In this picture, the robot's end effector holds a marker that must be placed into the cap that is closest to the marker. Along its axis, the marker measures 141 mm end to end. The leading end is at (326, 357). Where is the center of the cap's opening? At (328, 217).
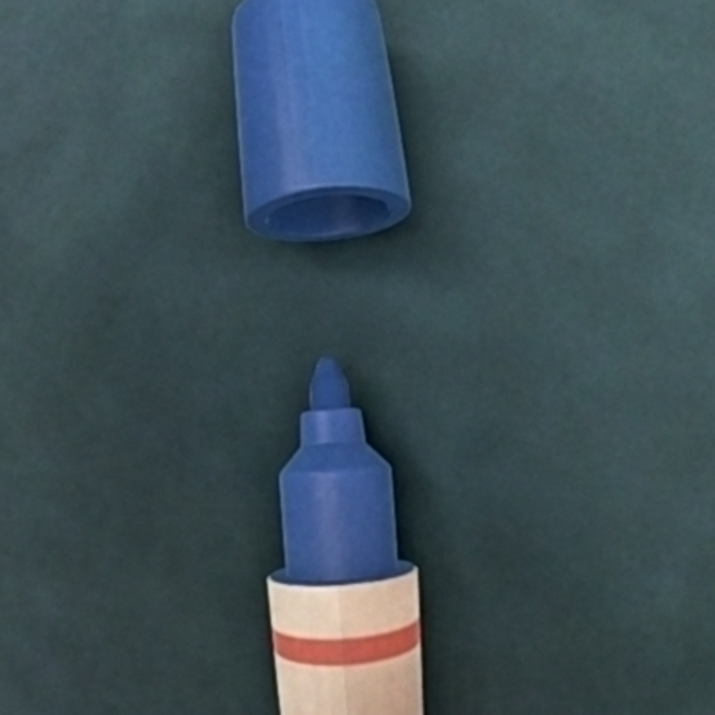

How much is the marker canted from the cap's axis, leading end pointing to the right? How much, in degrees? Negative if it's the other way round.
1.4
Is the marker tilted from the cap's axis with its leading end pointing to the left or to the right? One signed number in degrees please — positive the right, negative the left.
1.4
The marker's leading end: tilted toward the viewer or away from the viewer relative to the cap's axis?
away
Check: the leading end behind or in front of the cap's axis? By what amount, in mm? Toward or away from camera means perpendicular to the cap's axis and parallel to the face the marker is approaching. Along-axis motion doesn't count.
4 mm behind
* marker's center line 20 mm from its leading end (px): (338, 524)
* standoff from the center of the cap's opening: 16 mm
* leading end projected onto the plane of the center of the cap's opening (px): (313, 228)
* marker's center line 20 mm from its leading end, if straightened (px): (343, 522)
